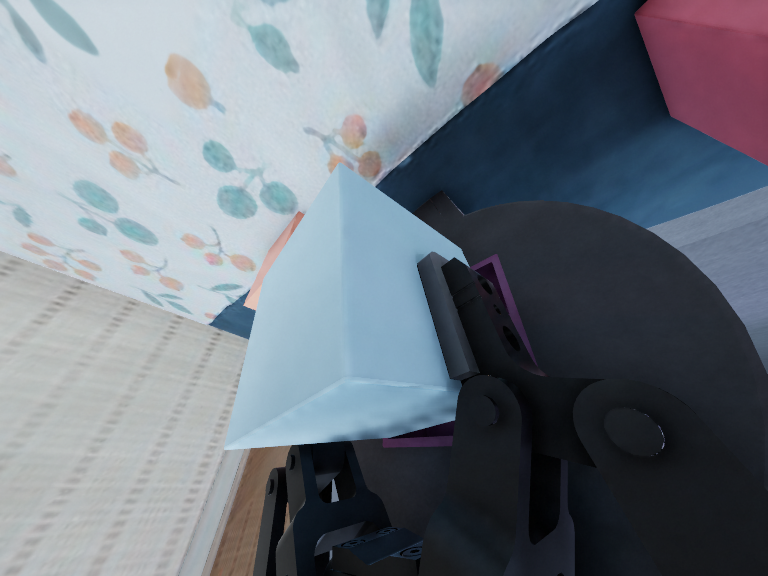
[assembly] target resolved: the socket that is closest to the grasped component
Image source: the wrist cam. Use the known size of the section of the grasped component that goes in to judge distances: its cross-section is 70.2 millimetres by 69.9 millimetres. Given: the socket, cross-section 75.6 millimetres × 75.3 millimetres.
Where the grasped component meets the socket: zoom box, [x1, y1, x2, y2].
[210, 30, 670, 490]
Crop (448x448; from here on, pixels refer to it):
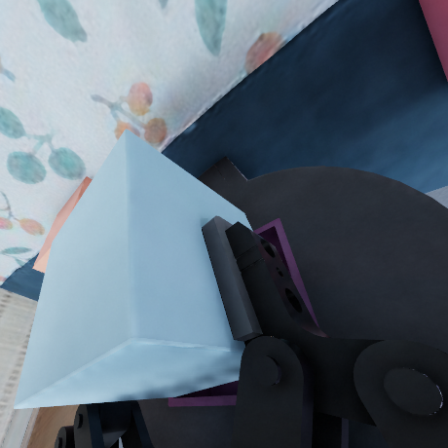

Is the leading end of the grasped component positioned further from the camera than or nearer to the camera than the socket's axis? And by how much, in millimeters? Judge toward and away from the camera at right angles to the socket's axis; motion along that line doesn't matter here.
0 mm

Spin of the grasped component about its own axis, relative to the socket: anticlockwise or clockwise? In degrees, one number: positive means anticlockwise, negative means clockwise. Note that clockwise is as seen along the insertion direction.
+6.6

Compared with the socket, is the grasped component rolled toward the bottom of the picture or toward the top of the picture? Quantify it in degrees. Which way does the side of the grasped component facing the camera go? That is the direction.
6.6 degrees up

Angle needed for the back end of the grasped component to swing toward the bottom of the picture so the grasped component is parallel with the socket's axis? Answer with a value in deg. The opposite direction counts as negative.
-7.3

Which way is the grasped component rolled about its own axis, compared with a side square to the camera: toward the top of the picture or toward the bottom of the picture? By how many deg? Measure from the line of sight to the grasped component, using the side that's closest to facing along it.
35.5 degrees up

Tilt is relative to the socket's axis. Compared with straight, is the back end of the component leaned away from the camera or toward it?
Toward the camera
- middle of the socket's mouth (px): (224, 311)
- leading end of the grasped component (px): (211, 303)
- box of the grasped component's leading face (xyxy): [160, 212, 316, 397]
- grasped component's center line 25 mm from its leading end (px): (174, 293)
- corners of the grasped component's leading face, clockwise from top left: (160, 276), (245, 212), (316, 359), (175, 397)
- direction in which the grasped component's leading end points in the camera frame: [0.76, 0.31, 0.57]
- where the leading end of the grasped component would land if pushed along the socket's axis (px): (225, 310)
